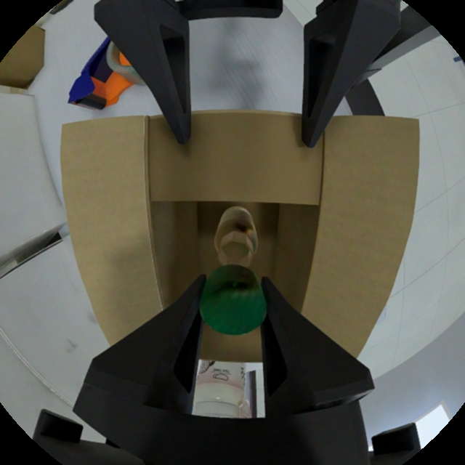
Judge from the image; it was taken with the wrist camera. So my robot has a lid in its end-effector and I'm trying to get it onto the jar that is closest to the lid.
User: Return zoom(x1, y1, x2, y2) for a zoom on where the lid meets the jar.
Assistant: zoom(180, 230, 300, 350)
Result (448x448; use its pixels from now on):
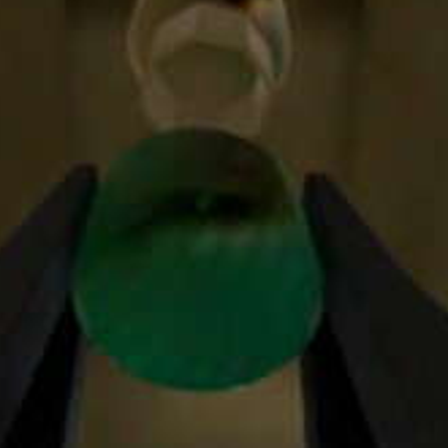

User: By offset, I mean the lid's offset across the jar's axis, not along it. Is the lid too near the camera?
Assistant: No

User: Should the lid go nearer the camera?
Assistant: Yes

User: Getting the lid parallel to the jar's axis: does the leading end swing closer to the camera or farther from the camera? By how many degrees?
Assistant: closer, 8°

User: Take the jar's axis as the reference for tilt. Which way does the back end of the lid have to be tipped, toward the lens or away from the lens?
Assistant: Away from the lens
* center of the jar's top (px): (206, 97)
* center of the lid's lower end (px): (197, 223)
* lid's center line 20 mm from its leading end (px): (195, 295)
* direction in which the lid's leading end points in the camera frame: [0.02, -0.19, 0.98]
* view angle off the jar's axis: 25°
